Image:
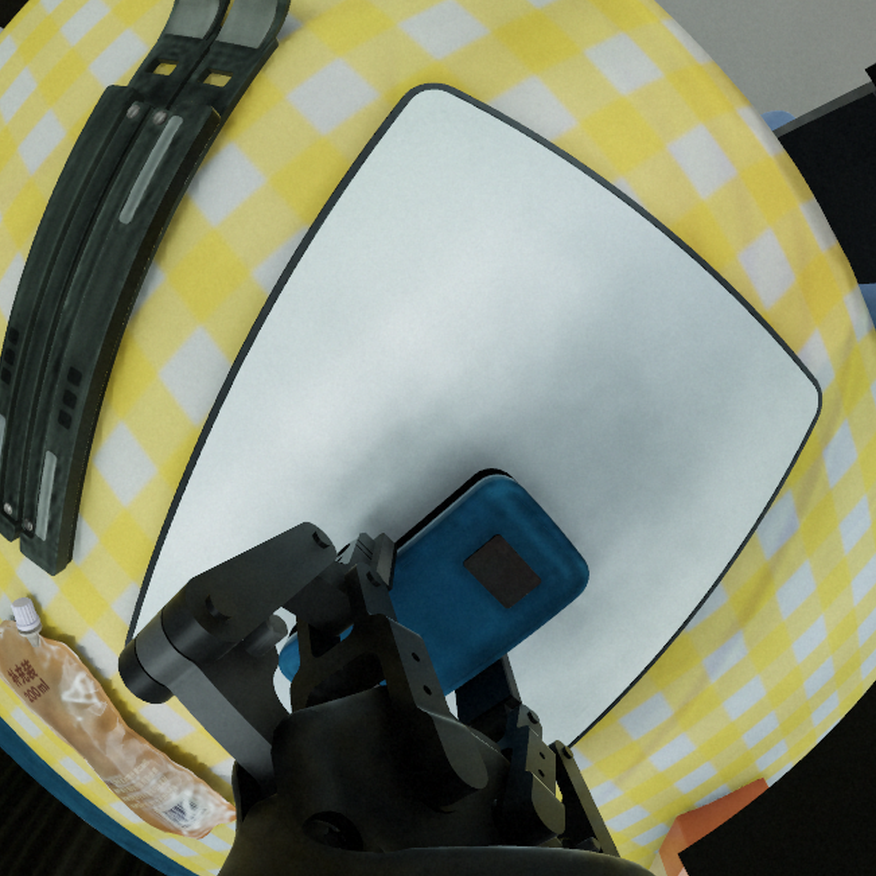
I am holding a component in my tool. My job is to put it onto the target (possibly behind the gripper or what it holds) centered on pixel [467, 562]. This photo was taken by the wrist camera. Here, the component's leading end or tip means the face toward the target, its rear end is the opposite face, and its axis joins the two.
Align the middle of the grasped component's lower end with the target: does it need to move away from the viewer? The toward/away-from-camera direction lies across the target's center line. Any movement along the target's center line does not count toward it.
No
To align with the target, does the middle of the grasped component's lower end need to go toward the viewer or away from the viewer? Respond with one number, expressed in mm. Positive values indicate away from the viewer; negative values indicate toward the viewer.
-13.0
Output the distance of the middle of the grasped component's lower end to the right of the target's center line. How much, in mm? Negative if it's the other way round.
-17.1
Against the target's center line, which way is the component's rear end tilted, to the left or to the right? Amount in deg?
1° right
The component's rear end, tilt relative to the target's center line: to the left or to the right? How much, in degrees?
1° right
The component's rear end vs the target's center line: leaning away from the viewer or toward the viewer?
Toward
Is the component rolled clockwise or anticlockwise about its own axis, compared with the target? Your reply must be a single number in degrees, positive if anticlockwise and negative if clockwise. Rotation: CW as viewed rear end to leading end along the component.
-17
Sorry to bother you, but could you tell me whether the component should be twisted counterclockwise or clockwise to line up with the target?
Counterclockwise
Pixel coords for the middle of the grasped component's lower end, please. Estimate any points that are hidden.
(427, 601)
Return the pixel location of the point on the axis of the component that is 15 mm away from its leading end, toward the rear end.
(428, 620)
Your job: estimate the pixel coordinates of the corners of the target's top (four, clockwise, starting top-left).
(422, 70), (830, 395), (480, 821), (119, 658)
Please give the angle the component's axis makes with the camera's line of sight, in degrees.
28
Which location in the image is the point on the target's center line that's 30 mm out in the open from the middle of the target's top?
(475, 603)
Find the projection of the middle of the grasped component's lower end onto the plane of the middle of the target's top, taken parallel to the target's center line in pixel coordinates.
(427, 595)
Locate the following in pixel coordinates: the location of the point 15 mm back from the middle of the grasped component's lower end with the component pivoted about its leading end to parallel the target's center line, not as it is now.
(427, 623)
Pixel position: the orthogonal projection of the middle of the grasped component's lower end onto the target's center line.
(468, 568)
